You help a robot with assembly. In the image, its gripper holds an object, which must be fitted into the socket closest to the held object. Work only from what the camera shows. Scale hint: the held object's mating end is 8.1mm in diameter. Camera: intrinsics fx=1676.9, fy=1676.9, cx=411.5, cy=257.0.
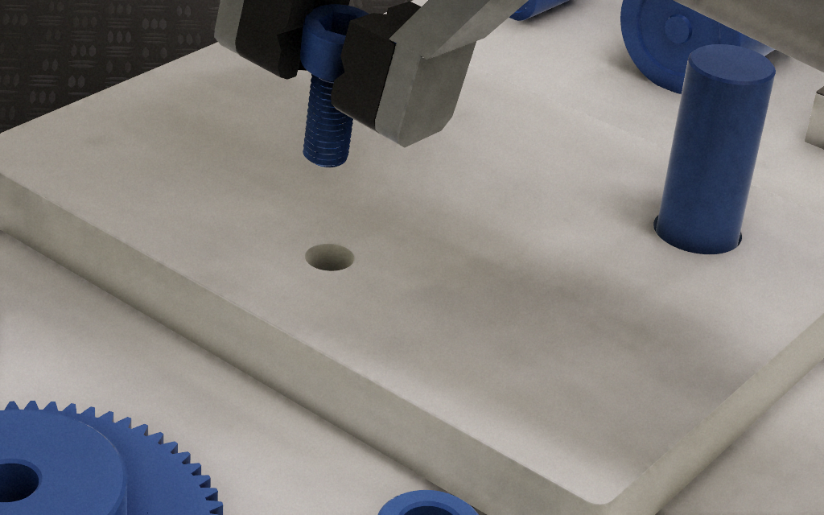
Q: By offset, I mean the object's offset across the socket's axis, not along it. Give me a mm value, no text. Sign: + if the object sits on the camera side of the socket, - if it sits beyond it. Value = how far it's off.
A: -3.7

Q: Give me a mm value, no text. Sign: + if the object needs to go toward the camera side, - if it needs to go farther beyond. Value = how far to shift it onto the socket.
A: 3.7

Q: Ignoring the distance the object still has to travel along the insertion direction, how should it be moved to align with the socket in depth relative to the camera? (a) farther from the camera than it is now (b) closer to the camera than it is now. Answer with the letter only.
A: b

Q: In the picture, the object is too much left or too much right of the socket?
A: Too much left

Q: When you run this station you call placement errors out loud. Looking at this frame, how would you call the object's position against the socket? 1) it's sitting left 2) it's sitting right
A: 1

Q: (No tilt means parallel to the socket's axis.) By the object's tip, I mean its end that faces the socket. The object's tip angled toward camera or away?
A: away

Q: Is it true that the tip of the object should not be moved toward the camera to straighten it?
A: No

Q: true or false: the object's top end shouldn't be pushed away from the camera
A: false

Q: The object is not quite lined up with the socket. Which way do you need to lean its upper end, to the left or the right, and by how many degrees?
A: To the left, 3.0°
